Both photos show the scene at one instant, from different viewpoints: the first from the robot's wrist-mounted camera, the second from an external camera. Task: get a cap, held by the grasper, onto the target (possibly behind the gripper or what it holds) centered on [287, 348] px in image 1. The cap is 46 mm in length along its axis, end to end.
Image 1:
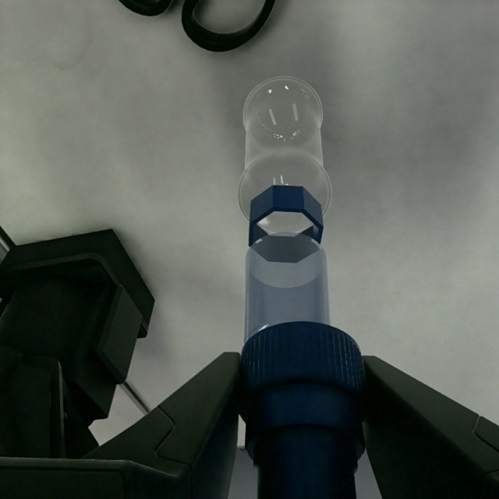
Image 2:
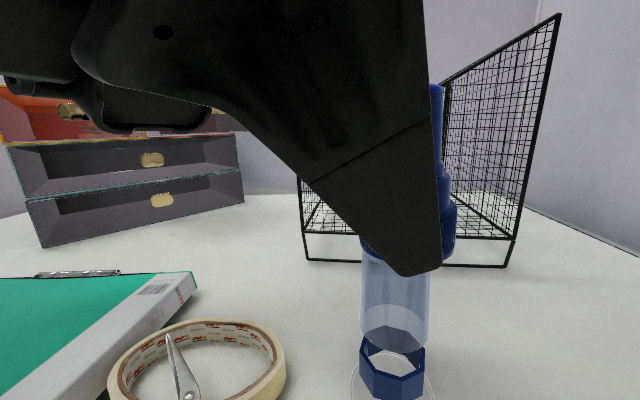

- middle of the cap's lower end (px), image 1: (300, 358)
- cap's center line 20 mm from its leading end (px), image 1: (303, 442)
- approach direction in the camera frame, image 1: [0.04, -0.69, 0.73]
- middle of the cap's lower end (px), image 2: (404, 243)
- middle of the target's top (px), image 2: (395, 249)
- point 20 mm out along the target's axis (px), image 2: (398, 186)
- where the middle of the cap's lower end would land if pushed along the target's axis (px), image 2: (404, 245)
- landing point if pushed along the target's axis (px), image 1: (300, 354)
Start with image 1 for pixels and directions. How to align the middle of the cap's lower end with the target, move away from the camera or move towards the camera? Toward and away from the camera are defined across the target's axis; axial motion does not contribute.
towards
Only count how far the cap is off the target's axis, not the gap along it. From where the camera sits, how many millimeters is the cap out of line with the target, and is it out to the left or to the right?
2.9 mm, to the right
